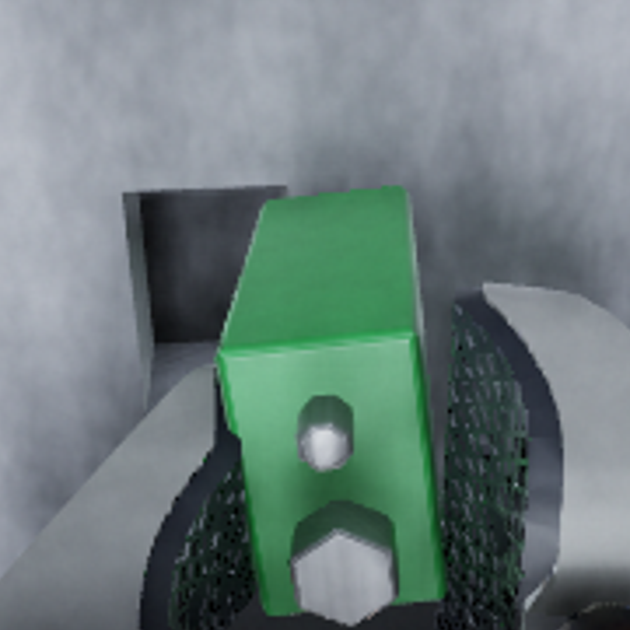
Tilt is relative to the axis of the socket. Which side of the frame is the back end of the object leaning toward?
Left
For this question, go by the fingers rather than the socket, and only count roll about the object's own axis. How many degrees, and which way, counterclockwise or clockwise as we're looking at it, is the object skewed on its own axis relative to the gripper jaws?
6.6 degrees counterclockwise
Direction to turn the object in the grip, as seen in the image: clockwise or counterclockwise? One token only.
clockwise
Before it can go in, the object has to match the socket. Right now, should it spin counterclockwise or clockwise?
clockwise
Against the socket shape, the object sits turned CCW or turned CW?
CCW
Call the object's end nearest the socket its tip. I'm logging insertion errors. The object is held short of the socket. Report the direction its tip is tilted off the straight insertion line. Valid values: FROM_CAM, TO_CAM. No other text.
FROM_CAM
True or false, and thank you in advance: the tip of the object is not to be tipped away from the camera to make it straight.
True
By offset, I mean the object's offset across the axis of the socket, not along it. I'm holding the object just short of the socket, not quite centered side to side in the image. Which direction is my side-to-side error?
Rightward.
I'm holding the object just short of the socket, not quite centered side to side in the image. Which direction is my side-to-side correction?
Leftward.
